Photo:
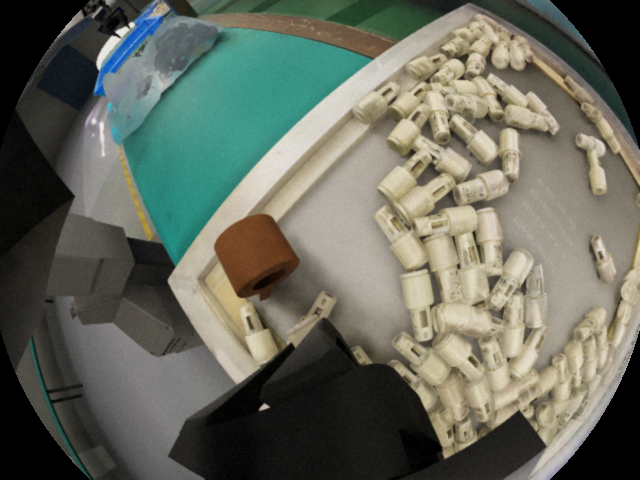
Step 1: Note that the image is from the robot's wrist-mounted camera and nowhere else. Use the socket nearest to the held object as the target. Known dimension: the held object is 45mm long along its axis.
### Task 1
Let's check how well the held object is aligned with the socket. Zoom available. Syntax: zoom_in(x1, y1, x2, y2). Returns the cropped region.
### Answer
zoom_in(230, 240, 340, 350)
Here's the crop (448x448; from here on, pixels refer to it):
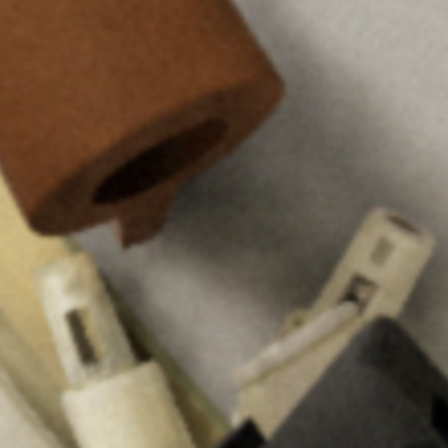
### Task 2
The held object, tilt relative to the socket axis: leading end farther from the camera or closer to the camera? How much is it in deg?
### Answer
0 degrees
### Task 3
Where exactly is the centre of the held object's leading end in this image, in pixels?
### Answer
(288, 335)
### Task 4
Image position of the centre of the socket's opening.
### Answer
(161, 162)
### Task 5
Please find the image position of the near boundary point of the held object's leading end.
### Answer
(288, 334)
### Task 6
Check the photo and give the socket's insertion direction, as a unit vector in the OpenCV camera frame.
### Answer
[-0.55, -0.80, 0.26]
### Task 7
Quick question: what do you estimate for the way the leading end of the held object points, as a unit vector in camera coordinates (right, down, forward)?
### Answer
[-0.55, -0.79, 0.26]
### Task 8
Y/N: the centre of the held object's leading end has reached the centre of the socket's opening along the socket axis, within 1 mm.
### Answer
no
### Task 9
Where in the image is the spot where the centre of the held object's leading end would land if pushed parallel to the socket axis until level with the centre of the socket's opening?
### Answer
(172, 149)
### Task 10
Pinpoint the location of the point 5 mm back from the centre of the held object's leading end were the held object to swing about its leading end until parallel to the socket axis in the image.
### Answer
(309, 368)
